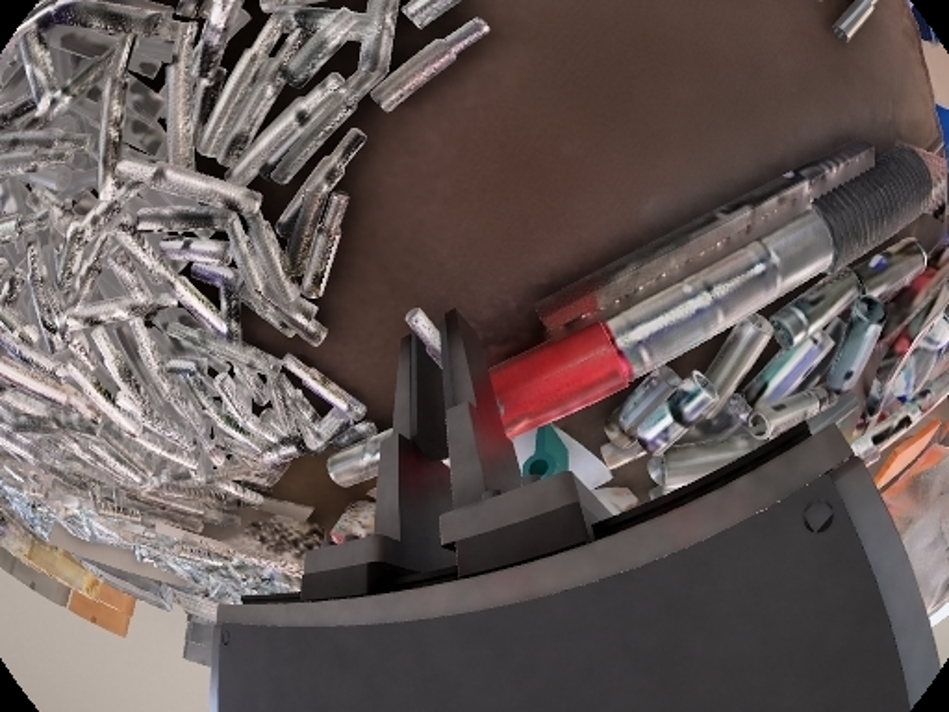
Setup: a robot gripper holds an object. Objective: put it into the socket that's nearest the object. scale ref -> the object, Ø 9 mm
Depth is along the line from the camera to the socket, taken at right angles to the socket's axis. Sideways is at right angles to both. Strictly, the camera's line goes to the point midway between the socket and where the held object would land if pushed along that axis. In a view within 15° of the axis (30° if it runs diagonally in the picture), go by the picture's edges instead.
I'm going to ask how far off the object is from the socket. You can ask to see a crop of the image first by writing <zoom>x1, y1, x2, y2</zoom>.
<zoom>420, 350, 610, 540</zoom>
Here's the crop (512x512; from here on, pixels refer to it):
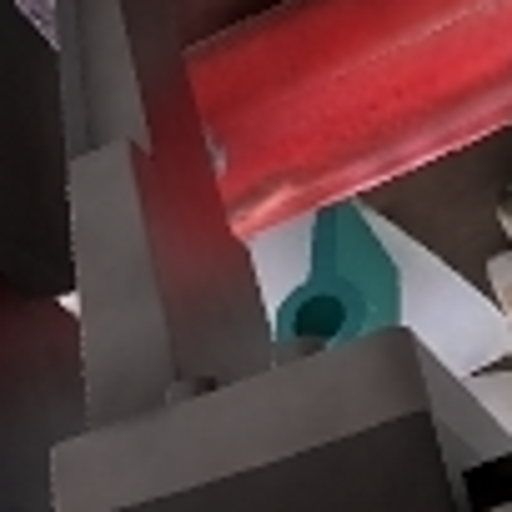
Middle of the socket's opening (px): (318, 318)
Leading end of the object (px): (200, 167)
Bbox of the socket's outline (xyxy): [292, 294, 345, 344]
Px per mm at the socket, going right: 5.6
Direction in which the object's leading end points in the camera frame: [0.50, 0.64, 0.58]
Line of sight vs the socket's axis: 35 degrees
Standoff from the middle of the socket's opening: 46.8 mm
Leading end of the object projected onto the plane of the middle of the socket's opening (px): (318, 308)
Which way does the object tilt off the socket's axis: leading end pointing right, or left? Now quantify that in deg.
Can't tell exactly from this view: probably between 27 degrees left and 15 degrees right. A closer look or another angle would help.
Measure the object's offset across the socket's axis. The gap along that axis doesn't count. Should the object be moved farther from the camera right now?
No
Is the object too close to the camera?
No.
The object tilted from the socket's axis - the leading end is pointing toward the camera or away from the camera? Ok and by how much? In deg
Unclear from this view: somewhere between 32 degrees toward and 10 degrees away. I'd look again from closer, or from another side.
